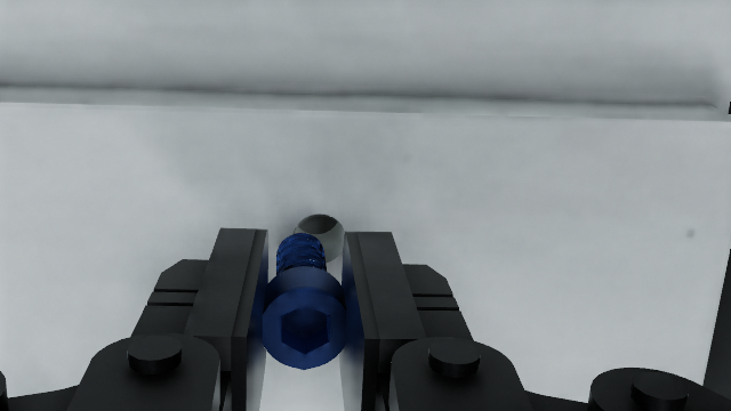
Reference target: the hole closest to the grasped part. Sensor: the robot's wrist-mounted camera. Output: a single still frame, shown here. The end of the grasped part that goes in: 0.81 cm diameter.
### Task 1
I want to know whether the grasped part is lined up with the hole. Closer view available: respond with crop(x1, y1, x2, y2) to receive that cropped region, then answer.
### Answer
crop(210, 180, 410, 380)
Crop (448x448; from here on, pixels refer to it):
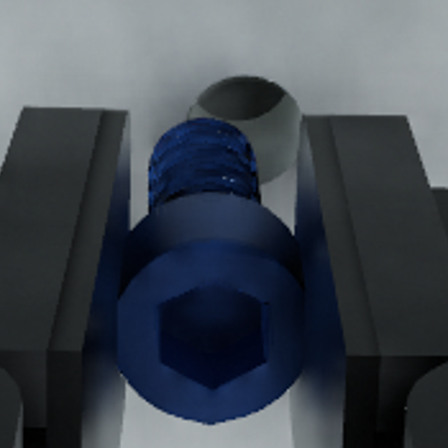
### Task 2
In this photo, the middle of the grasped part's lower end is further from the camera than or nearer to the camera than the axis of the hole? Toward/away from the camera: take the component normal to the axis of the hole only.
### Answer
Further
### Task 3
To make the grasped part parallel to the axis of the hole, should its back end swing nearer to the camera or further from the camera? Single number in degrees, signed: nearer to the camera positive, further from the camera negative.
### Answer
-0.4
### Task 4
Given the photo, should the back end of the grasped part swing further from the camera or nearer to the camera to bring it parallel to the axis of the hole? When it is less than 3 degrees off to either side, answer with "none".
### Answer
none
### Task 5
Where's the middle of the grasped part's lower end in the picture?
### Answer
[202, 165]
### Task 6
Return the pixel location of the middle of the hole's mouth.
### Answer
[244, 132]
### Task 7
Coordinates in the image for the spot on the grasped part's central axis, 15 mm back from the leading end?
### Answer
[207, 246]
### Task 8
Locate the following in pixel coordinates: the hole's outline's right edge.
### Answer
[303, 127]
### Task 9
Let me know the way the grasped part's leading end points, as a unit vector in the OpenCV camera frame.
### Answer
[-0.10, -0.32, 0.94]
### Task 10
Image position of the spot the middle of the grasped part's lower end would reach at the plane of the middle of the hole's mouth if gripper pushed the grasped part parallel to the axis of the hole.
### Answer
[202, 154]
